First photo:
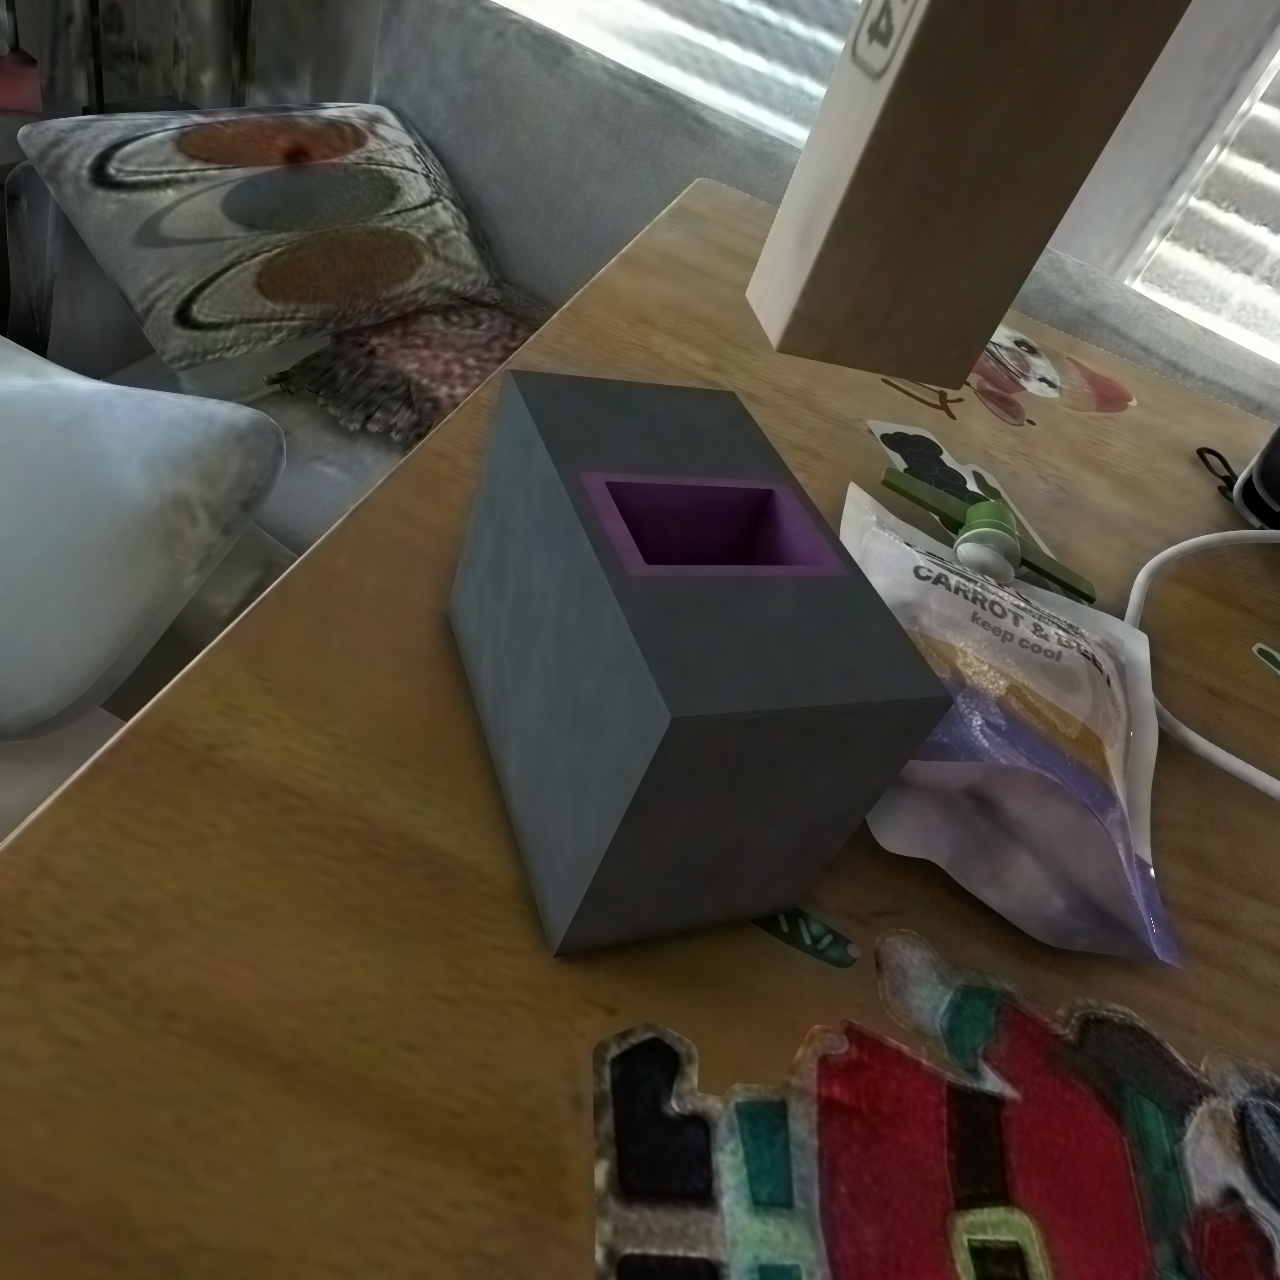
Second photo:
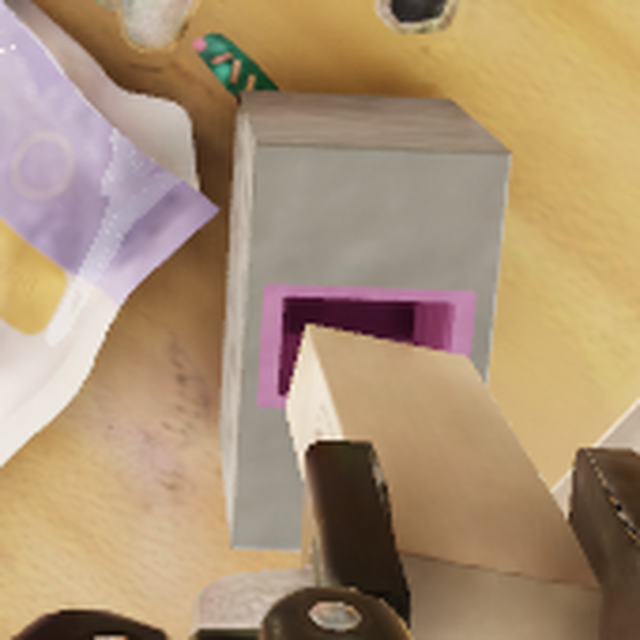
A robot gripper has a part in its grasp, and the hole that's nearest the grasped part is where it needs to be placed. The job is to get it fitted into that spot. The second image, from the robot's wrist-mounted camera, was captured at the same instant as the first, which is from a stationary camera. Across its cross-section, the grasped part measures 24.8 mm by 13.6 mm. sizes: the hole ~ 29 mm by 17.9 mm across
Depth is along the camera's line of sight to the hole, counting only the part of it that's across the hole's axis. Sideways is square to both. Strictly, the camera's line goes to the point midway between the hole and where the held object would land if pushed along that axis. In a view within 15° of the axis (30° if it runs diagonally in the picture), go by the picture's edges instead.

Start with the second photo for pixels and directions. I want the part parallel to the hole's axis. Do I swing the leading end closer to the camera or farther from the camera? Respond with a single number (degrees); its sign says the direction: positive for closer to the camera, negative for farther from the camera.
0
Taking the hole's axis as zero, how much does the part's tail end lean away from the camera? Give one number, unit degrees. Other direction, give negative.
0
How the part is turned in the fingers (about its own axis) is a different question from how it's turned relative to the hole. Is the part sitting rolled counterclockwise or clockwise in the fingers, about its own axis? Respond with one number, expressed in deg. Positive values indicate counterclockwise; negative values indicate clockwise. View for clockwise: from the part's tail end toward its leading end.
-11
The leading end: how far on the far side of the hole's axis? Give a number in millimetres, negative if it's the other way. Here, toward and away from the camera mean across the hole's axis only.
-6.5
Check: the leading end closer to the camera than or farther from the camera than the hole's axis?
Closer
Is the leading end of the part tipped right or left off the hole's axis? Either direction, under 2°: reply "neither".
neither
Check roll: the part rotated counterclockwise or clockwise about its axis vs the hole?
Clockwise
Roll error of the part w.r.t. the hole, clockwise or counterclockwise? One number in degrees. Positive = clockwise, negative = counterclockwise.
10
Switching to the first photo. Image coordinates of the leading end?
[851, 343]
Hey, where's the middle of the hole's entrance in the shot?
[715, 523]
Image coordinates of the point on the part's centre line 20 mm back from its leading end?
[935, 173]
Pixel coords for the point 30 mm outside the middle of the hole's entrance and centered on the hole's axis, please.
[801, 333]
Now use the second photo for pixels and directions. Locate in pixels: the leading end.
[376, 382]
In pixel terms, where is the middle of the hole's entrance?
[365, 350]
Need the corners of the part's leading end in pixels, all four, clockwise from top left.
[306, 323], [468, 355], [445, 440], [285, 408]
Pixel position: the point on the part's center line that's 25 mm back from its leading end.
[403, 446]
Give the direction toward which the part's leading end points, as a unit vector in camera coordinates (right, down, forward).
[-0.02, -0.26, 0.96]
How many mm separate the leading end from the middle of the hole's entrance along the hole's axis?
32.2 mm
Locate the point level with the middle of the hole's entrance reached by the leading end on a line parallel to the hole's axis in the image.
[350, 317]
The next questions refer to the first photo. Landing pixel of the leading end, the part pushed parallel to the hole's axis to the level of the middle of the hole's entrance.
[749, 550]
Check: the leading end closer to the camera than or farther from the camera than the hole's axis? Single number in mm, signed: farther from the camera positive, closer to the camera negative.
-2.5
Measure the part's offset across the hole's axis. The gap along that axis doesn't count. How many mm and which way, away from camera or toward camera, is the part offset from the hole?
2.5 mm toward the camera.
